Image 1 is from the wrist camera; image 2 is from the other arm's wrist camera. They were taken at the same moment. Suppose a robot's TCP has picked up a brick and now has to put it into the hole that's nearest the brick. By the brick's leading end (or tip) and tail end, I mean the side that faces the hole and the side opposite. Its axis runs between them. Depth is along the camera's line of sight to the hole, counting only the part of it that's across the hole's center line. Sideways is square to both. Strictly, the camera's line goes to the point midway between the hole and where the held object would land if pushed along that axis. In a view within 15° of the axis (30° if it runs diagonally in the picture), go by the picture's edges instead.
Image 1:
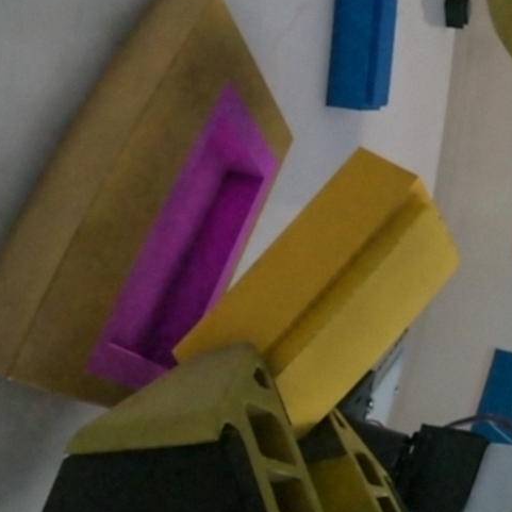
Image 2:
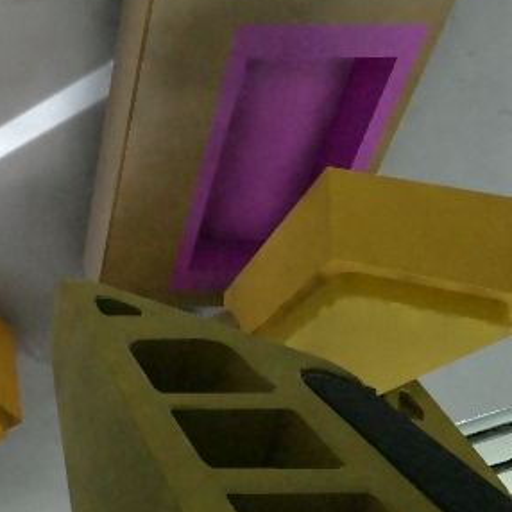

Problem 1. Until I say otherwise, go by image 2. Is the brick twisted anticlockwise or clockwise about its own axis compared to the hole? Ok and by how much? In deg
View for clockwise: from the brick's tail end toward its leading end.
Anticlockwise, 1°

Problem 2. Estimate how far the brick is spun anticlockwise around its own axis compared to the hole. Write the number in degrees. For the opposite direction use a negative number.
1

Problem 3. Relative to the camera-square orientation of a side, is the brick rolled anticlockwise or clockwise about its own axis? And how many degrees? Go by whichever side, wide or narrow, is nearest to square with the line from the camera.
Clockwise, 24°

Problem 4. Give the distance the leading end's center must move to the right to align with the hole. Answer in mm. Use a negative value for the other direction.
-0.1

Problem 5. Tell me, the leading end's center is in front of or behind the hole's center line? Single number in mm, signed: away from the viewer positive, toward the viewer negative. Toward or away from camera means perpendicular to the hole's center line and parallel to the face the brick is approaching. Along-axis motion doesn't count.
0.4

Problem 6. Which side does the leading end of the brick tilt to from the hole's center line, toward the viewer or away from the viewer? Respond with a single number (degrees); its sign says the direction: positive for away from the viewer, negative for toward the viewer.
-8

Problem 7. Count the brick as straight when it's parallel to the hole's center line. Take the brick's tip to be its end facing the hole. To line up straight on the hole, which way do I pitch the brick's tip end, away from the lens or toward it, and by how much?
Away from the lens, 8°

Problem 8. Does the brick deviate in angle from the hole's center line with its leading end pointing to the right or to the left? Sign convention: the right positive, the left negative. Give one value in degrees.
28

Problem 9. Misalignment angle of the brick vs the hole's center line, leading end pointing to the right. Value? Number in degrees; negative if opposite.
28

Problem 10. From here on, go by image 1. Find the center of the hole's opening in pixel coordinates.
(197, 248)

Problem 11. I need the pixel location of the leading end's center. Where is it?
(299, 280)

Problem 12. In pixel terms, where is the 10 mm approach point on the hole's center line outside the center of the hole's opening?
(228, 257)

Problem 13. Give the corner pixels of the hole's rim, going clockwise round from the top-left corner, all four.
(222, 111), (264, 177), (177, 373), (108, 344)

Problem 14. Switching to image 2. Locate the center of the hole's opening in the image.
(280, 176)

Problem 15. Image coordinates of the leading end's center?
(342, 256)

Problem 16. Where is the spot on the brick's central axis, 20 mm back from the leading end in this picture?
(347, 343)

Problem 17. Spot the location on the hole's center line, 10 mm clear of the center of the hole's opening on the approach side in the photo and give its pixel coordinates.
(298, 199)

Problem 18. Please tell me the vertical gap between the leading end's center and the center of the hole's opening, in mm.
30.9 mm

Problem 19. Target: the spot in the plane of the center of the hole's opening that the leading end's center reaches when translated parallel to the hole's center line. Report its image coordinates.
(281, 177)

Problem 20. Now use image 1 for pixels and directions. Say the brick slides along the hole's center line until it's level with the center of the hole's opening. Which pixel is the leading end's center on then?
(197, 249)
